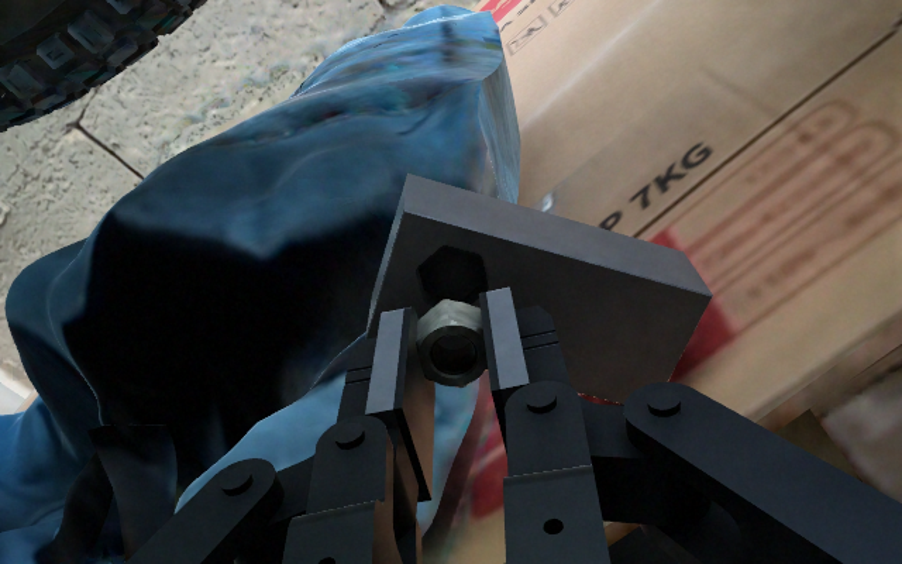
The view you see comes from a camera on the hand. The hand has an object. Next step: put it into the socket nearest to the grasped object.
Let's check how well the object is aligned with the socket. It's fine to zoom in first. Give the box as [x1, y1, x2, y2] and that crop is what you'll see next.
[350, 170, 570, 390]
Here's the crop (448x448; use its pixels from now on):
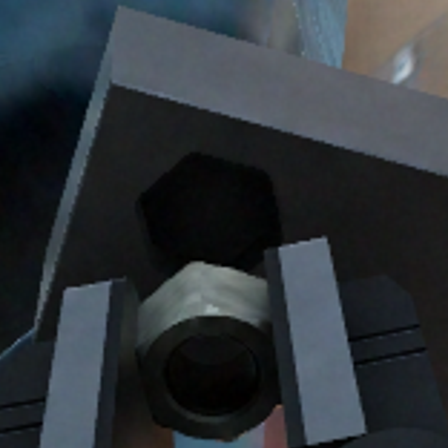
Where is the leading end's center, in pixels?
[211, 327]
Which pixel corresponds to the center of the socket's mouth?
[209, 222]
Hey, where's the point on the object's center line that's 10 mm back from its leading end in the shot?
[212, 373]
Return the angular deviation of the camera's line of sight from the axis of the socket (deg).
27 deg
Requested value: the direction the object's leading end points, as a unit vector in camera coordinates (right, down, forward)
[-0.01, -0.41, 0.91]
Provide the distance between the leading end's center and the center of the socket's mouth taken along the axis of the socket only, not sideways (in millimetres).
28.5 mm
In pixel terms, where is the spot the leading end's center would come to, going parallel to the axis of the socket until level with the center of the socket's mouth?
[207, 208]
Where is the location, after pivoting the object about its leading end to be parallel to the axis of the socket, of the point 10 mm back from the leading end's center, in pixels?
[213, 377]
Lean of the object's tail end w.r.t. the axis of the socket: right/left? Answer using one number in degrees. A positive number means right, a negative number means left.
0
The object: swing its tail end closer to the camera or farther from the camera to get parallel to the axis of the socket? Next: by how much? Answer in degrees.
farther, 3 deg
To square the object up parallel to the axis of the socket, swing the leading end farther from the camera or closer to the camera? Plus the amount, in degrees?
closer, 3 deg
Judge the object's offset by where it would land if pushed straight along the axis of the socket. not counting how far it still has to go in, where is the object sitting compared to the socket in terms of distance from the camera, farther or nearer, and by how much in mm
nearer, 1.9 mm
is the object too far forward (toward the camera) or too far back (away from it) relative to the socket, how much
too far forward, 1.9 mm
